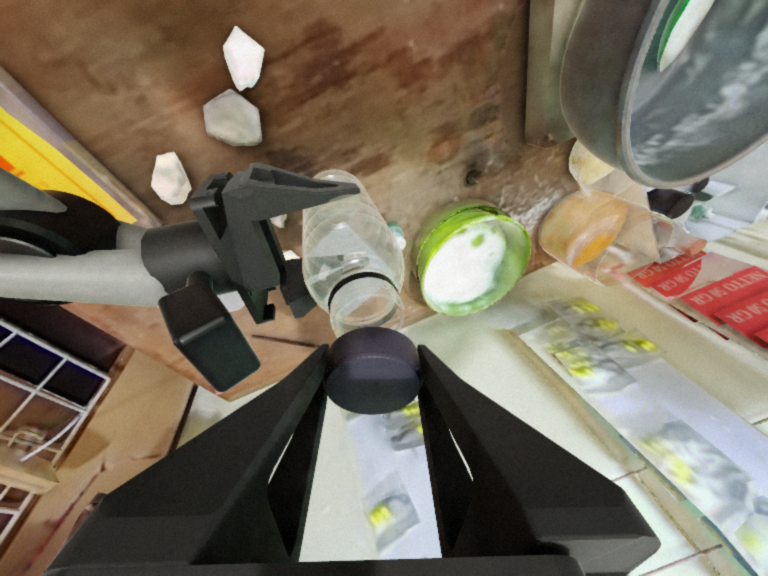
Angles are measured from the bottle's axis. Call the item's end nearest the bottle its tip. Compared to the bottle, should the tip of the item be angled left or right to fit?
Left.
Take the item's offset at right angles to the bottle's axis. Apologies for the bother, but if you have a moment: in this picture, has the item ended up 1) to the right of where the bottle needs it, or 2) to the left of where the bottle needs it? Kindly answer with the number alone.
2
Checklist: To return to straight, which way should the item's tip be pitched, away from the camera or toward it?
The tip should be pitched 4.6° toward the camera.
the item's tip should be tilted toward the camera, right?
yes
